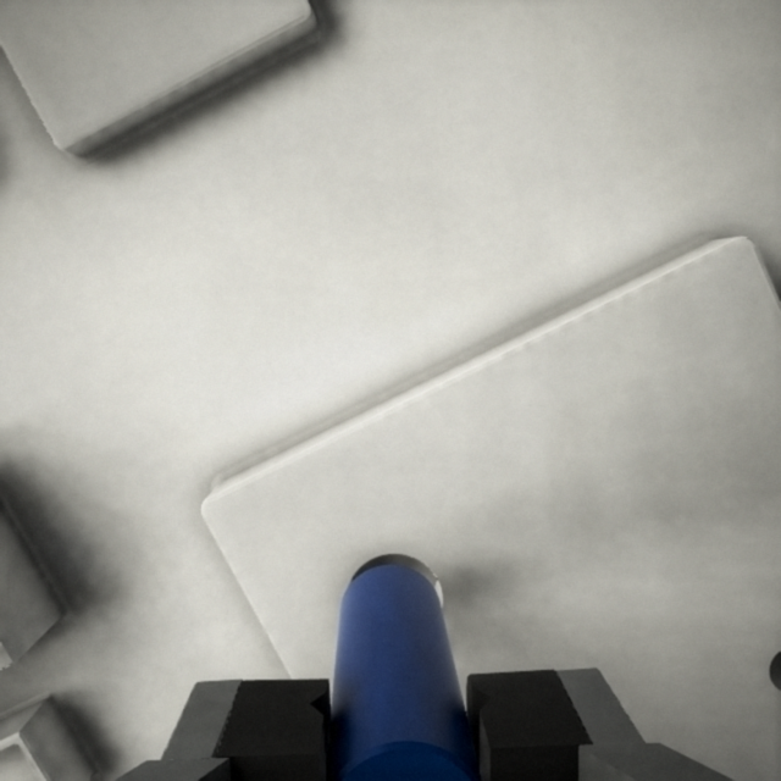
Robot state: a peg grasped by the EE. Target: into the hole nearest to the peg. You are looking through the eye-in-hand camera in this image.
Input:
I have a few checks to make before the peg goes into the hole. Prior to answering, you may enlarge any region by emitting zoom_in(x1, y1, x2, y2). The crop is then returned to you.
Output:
zoom_in(190, 351, 620, 781)
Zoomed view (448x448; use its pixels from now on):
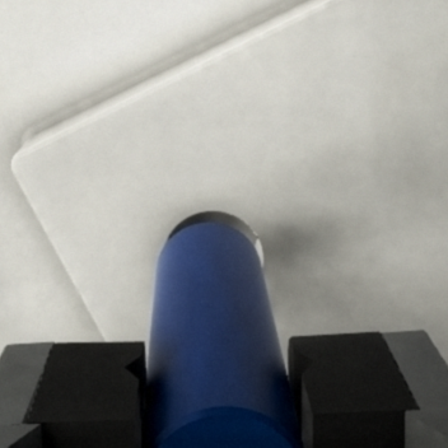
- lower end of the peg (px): (208, 272)
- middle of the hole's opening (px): (213, 259)
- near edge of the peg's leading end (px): (209, 221)
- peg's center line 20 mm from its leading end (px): (213, 336)
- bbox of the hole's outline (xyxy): [164, 212, 262, 305]
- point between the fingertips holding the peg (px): (217, 391)
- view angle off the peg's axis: 23 degrees
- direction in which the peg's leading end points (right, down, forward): [-0.03, -0.12, 0.99]
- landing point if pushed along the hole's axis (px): (209, 237)

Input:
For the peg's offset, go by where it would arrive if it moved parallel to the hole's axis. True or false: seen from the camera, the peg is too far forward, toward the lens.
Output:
True

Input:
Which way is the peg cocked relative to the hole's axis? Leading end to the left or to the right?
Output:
left
